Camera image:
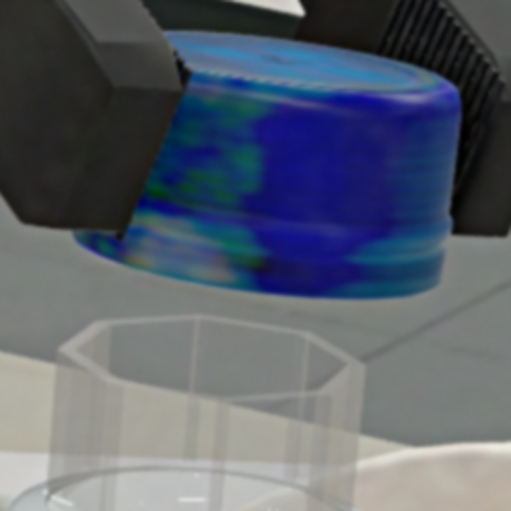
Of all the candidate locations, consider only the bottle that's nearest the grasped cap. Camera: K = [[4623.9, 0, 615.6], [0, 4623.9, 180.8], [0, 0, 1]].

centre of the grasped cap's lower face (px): (256, 260)
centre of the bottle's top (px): (212, 357)
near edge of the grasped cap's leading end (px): (255, 294)
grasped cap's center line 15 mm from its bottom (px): (279, 85)
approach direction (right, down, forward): [-0.10, 0.97, 0.24]
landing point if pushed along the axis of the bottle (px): (247, 367)
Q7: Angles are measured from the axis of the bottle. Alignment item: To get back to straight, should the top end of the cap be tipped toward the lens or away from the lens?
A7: The top end should be tipped 4.9° toward the lens.
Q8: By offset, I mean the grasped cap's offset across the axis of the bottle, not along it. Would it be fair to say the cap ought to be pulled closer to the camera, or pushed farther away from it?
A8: pushed
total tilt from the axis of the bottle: 5.6 degrees
